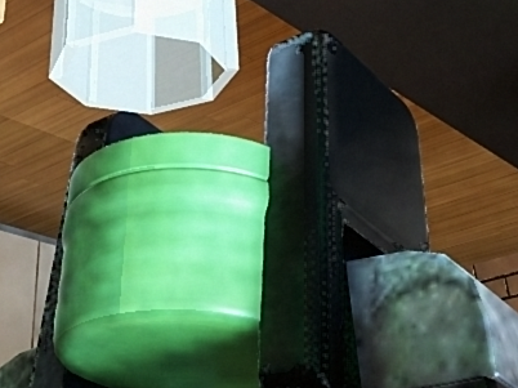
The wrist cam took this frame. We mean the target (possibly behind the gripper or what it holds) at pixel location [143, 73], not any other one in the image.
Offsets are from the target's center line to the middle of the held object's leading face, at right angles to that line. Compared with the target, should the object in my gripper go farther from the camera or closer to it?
It should go closer to the camera.

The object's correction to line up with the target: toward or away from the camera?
Toward

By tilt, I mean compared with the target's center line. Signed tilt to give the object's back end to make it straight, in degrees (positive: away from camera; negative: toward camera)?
+5°

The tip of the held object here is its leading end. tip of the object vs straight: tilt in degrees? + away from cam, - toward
+5°

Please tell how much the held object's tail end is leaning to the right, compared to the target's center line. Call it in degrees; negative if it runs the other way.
-4

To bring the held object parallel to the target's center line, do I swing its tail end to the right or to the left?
right

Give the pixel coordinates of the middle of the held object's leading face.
x=192, y=192

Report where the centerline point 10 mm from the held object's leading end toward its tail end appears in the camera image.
x=188, y=286

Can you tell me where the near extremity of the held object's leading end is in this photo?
x=195, y=131

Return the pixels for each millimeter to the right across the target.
9.1

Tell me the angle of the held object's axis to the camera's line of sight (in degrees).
64

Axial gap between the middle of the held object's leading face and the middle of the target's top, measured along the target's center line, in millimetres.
12 mm

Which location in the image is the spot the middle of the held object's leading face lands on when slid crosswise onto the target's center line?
x=142, y=179

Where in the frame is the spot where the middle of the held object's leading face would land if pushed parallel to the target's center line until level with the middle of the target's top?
x=190, y=88
